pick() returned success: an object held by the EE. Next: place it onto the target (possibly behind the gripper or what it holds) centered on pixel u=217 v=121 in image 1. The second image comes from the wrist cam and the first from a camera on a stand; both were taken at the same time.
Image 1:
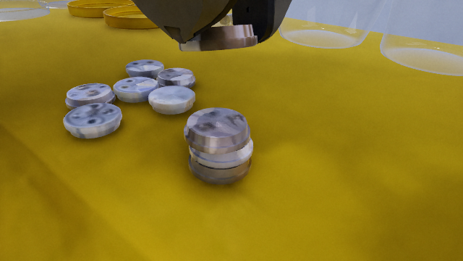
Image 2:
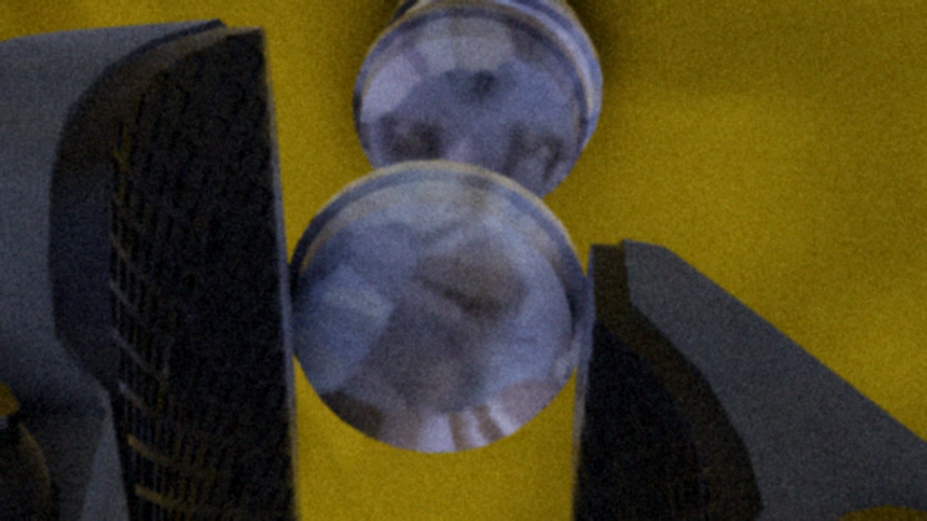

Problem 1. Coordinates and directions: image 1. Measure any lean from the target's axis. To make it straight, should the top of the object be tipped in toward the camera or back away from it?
It should be tipped 13 degrees in toward the camera.

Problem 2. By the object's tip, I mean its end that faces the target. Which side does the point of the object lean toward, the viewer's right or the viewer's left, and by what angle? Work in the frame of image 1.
The viewer's right, 5°
